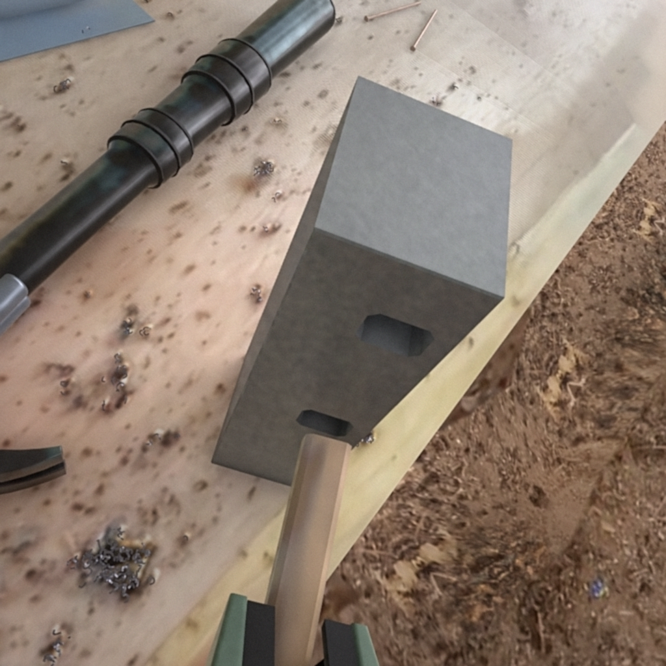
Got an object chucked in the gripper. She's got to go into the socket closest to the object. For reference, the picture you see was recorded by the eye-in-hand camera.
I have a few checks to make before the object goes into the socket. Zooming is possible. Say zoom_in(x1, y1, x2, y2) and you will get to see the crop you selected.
zoom_in(200, 360, 460, 620)
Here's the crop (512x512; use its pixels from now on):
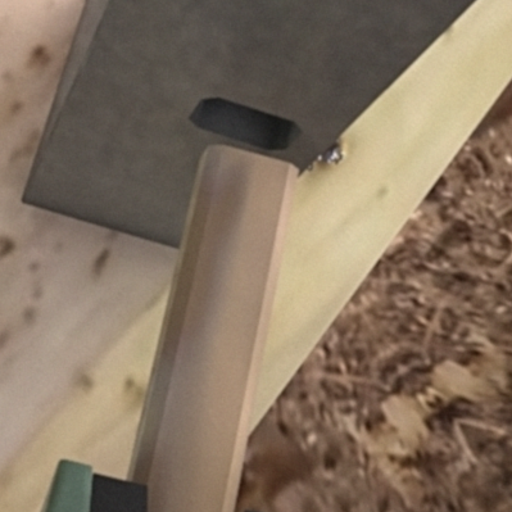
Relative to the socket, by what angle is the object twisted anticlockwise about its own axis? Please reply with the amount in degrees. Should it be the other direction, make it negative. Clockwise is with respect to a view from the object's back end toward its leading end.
3.3
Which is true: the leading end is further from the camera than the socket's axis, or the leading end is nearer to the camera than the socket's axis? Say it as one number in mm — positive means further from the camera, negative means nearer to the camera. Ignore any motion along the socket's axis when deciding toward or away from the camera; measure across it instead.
0.1
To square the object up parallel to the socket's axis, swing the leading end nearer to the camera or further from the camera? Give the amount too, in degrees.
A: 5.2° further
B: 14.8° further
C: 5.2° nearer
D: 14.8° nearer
A
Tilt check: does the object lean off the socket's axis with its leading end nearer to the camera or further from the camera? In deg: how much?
nearer, 5.2°
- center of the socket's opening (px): [244, 124]
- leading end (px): [249, 163]
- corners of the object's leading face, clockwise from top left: [211, 141], [302, 166], [285, 183], [198, 160]
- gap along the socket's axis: 6.4 mm
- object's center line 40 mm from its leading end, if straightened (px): [194, 418]
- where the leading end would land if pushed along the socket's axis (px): [256, 127]
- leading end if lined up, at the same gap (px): [236, 160]
